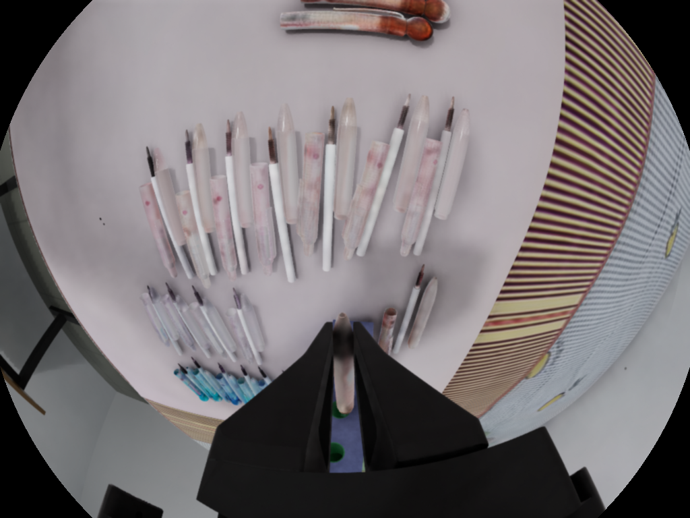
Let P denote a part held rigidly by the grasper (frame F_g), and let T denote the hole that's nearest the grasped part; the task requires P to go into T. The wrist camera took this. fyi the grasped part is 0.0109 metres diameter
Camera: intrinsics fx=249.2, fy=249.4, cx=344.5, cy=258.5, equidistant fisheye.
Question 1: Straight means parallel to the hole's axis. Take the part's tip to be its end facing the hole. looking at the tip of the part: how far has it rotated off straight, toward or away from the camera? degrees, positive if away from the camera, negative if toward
-4°
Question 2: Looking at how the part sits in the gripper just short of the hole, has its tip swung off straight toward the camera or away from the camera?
Its tip has swung 4° toward the camera.
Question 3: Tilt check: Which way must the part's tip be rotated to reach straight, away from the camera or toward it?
The tip must be rotated 4° away from the camera.
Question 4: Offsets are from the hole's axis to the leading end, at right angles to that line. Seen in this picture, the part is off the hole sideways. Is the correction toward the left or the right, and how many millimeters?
Toward the left, 3.6 mm
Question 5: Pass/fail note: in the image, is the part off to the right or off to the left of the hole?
Off to the right
